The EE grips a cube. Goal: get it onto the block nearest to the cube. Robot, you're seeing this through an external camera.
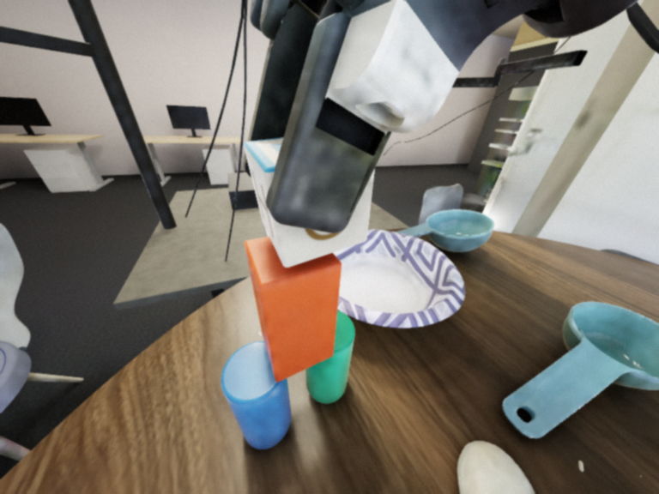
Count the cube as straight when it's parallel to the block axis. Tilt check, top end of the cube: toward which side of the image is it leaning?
Left
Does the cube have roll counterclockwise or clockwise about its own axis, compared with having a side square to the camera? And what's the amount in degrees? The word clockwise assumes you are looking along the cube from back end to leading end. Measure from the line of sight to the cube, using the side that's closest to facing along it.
counterclockwise, 20°
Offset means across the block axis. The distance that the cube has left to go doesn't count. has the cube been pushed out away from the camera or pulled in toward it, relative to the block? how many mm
pushed out away from the camera, 2.8 mm
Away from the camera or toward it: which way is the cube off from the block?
away
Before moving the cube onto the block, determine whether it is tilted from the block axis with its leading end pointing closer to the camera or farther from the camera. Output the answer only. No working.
farther
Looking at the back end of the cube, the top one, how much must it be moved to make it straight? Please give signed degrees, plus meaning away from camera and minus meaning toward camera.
+5°
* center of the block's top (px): (290, 250)
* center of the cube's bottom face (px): (311, 232)
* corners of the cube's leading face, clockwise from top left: (262, 223), (329, 206), (368, 242), (284, 270)
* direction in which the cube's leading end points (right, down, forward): [0.02, 0.78, 0.62]
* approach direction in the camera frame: [-0.04, 0.84, 0.54]
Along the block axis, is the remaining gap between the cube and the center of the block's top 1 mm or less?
no
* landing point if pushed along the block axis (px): (311, 245)
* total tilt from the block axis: 7°
